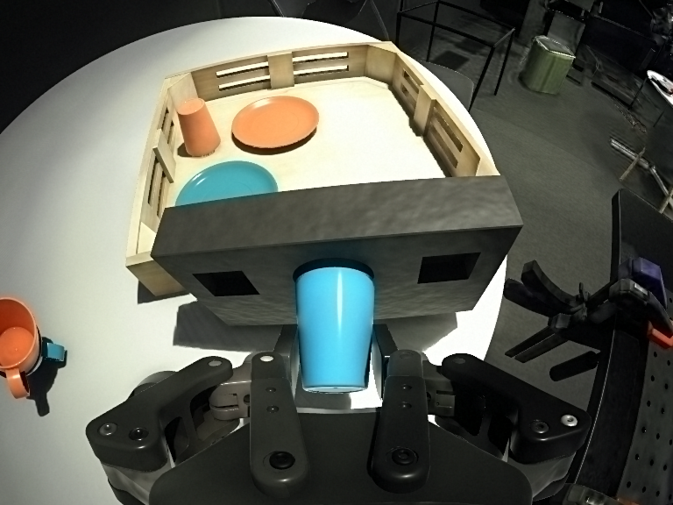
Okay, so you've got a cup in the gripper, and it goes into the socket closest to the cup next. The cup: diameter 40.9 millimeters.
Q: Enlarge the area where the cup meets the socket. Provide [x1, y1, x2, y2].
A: [240, 260, 430, 450]
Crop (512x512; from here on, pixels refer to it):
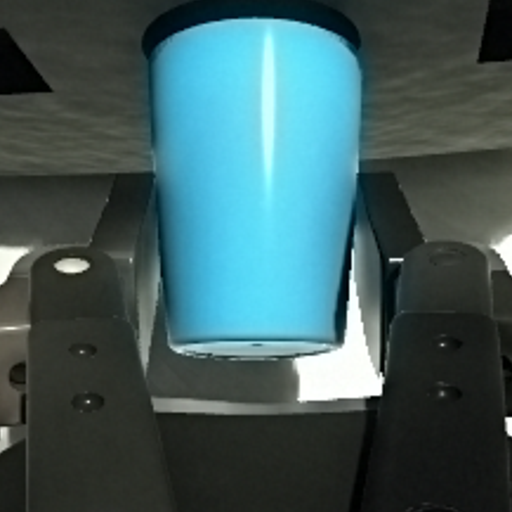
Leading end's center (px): (255, 66)
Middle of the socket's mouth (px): (251, 48)
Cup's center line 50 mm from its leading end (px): (256, 330)
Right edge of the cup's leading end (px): (361, 65)
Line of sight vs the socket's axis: 63°
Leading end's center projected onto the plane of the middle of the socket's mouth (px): (254, 53)
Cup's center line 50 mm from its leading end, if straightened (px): (259, 329)
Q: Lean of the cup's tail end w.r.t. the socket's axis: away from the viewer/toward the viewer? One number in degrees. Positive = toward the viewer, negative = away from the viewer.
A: -1
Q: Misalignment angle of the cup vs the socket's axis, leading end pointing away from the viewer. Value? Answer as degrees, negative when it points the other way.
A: -1
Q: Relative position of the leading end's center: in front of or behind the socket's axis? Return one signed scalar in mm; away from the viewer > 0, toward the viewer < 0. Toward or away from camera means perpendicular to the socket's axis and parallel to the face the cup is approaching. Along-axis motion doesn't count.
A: +2.3
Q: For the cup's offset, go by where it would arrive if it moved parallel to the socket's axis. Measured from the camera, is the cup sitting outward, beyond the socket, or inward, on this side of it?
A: Outward
